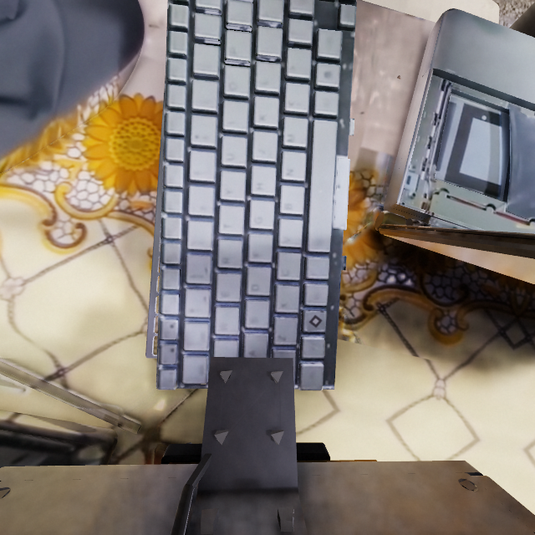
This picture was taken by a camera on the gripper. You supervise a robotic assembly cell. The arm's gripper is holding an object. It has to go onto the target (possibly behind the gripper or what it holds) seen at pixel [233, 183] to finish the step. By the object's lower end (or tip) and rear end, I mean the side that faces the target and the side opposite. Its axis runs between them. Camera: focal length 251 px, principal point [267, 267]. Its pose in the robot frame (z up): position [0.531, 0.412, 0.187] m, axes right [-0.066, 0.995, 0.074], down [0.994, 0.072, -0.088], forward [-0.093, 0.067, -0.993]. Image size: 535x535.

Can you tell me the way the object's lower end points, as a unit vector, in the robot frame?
[-0.13, -0.01, -0.99]

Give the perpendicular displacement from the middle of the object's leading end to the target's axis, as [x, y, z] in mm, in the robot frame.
[-11.4, -19.1, 0.0]

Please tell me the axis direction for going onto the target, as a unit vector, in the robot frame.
[0.00, 0.00, -1.00]

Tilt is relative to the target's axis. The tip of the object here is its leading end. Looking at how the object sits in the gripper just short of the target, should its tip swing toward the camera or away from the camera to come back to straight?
Its tip should swing 7° toward the camera.

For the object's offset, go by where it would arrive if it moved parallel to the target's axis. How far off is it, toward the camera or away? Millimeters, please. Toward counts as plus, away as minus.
+13 mm

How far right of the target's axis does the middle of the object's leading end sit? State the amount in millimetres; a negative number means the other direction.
+18

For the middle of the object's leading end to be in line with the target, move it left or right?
left

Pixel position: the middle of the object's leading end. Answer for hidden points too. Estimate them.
[259, 173]

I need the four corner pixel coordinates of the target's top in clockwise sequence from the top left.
[168, 20], [308, 34], [303, 360], [144, 359]

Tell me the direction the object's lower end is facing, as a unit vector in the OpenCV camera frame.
[-0.08, -0.04, 1.00]

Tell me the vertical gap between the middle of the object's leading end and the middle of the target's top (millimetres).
45 mm

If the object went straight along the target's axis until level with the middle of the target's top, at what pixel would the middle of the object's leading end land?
[257, 200]
